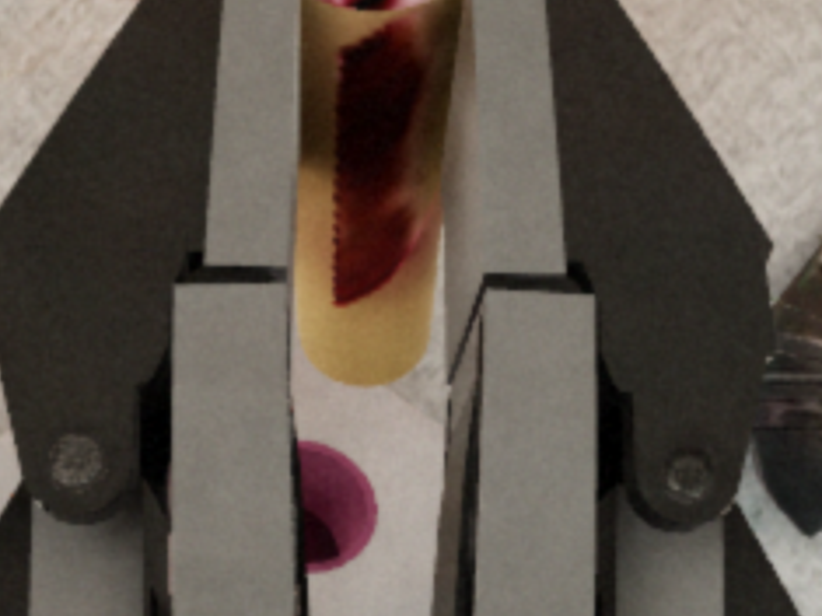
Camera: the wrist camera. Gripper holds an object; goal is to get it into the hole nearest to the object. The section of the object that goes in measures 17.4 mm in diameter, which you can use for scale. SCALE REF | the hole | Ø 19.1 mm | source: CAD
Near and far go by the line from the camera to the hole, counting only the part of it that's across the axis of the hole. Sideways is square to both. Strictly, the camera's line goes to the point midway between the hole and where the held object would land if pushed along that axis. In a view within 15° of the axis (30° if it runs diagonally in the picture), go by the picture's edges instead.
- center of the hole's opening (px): (305, 504)
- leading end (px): (364, 329)
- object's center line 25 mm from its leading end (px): (368, 220)
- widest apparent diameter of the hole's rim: 127 px
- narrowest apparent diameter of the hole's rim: 111 px
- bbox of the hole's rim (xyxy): [242, 448, 367, 563]
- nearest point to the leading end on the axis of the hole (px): (364, 381)
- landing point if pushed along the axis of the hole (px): (306, 458)
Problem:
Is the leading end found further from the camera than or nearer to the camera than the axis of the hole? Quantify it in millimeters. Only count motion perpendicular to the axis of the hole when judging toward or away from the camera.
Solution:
7.5 mm further
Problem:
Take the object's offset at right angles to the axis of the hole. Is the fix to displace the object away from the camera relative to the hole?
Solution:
No
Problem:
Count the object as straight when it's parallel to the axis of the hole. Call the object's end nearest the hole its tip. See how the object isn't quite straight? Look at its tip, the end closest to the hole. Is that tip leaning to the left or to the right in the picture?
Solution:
Right
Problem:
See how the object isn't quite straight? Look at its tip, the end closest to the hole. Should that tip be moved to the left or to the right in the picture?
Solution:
Left
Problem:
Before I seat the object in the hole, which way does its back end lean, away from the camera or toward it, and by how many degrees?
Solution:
Toward the camera, by 10.2 degrees.
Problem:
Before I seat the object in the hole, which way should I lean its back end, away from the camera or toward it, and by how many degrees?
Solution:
Away from the camera, by 10.2 degrees.
